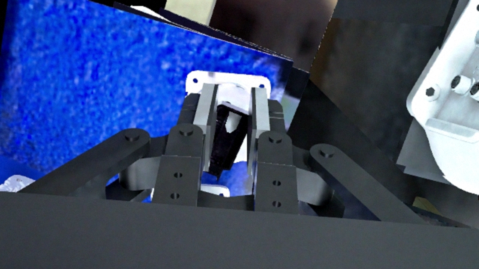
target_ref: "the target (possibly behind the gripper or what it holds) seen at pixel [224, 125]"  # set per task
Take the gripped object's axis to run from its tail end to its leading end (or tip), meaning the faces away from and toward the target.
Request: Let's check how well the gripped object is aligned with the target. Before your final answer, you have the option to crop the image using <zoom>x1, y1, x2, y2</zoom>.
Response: <zoom>140, 60, 320, 240</zoom>
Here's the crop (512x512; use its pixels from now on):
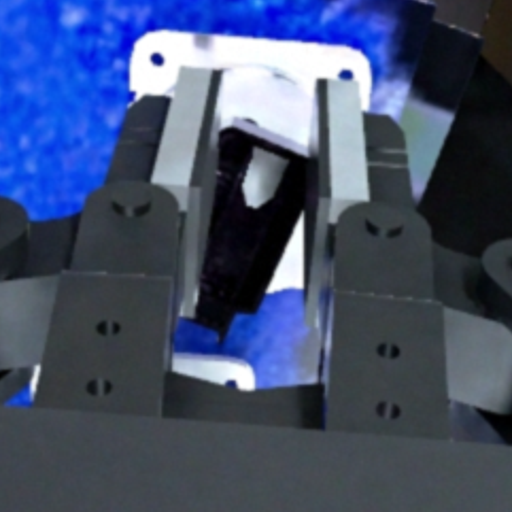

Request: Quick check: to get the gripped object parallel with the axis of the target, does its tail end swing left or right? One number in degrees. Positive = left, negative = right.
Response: 0

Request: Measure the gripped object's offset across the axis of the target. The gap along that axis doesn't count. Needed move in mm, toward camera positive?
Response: 3 mm

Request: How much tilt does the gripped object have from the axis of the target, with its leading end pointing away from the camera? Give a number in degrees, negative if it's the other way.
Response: -1
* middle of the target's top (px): (240, 186)
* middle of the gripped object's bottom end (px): (234, 221)
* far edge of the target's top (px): (225, 296)
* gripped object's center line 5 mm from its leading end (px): (233, 230)
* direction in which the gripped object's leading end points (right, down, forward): [0.00, -0.29, 0.96]
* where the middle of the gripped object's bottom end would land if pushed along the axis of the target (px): (237, 203)
